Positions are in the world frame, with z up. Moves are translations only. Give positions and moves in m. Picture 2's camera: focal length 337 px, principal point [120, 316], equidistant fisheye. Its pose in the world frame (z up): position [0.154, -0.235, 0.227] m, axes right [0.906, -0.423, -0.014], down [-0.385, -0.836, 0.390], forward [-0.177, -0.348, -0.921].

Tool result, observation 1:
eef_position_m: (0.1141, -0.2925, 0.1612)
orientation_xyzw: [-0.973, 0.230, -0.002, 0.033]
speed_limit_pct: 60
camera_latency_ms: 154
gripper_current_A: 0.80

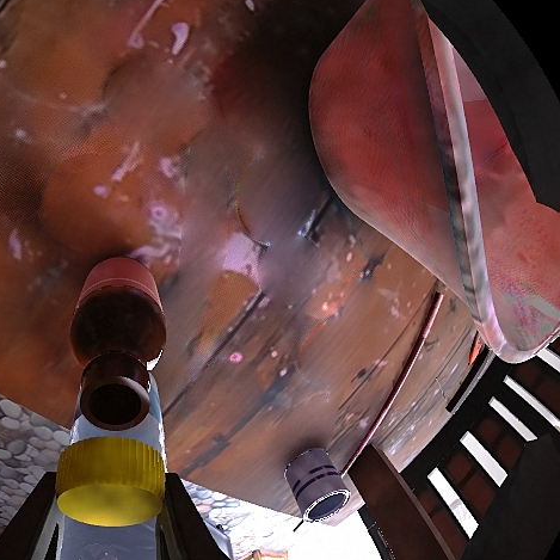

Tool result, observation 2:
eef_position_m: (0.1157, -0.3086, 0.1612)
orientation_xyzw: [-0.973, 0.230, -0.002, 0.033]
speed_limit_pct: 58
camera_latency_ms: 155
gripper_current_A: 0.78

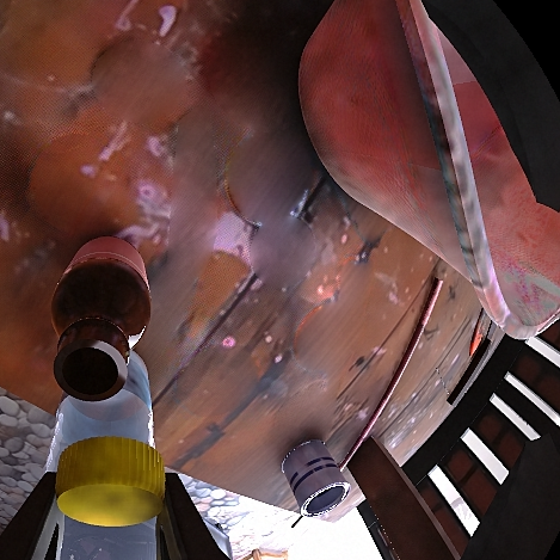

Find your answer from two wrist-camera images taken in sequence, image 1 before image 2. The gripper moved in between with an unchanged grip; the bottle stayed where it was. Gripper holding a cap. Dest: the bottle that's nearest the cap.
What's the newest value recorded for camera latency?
155 ms
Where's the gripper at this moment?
(0.1157, -0.3086, 0.1612)
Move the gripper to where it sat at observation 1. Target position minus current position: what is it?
(-0.0016, 0.0161, 0.0000)
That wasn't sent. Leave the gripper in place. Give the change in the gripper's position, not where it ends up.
(0.0000, 0.0000, 0.0000)
